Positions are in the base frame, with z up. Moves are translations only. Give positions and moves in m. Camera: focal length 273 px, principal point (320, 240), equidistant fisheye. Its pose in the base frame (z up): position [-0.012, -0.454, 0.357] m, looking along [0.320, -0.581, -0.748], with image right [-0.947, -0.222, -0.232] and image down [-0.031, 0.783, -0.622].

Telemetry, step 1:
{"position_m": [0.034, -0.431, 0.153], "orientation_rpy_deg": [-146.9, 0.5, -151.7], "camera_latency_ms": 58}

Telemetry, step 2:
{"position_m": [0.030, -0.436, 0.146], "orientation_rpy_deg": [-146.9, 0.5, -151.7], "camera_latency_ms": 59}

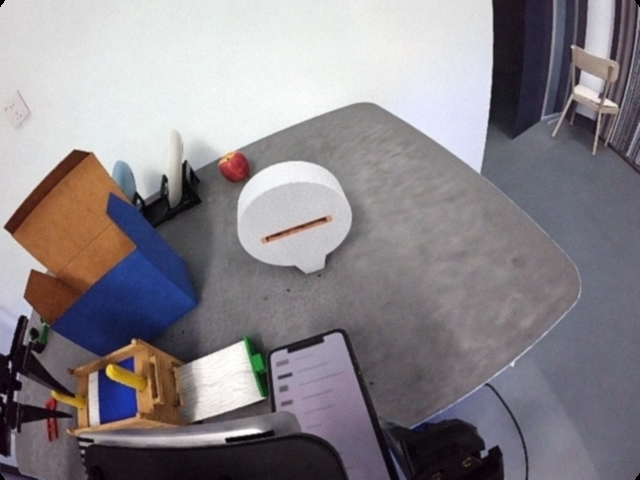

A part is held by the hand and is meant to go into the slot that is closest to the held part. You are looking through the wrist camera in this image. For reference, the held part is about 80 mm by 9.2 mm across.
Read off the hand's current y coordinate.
-0.436
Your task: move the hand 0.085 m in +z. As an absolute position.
[0.030, -0.436, 0.231]
